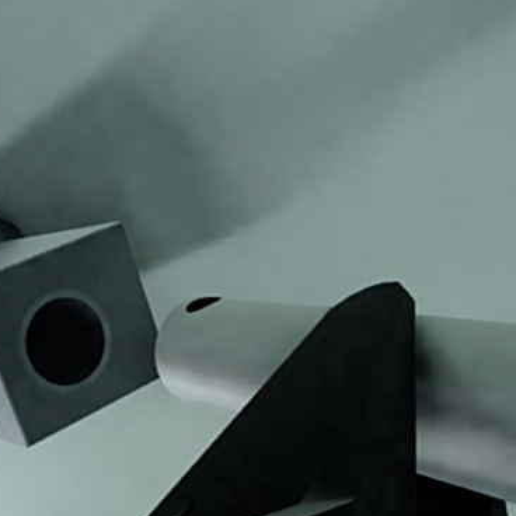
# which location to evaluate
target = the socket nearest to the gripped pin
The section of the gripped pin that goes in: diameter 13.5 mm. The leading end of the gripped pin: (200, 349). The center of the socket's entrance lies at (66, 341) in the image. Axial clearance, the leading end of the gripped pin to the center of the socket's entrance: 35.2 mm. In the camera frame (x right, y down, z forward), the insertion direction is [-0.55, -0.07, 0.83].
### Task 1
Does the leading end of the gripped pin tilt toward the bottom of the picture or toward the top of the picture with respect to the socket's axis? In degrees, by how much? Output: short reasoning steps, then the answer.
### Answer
Leading end at (200, 349)
30 mm back along its center line: (370, 383)
If it were straight, that would be at (389, 362)
The difference has a component of 21.9 px toward the bottom of the picture
At about 10.63 px/mm, that's 21.9 / 10.63 = 2.1 mm
Its tail end leans asin(2.1 / 30) = 4° that way, so its leading end points toward the top of the picture
So: 4° up
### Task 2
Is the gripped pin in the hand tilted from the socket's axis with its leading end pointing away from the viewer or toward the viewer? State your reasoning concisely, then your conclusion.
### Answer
If it were straight, the gripped pin would be seen about 37° from end-on
It's seen about 33° from end-on
Its tail end leans 37 - 33 = 4° toward the viewer, so its leading end points away from the viewer
So: away
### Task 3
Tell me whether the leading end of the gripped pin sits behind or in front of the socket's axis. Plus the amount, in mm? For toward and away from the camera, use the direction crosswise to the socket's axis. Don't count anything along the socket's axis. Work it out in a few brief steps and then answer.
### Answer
Leading end at (200, 349), socket at (66, 341)
Gap along the axis ≈ 35.2 mm
Pushed straight in, it lands at (70, 340)
Its miss has a component of 4.1 px away from the viewer
Scale that way ≈ 5.57 px/mm
Offset = 4.1 / 5.57 = 0.7 mm
So: 0.7 mm behind
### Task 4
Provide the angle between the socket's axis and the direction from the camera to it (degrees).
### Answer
27
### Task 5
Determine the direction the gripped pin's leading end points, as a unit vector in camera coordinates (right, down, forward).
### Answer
[-0.49, -0.13, 0.86]
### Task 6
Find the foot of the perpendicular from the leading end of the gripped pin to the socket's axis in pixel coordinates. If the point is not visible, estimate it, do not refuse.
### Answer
(196, 350)
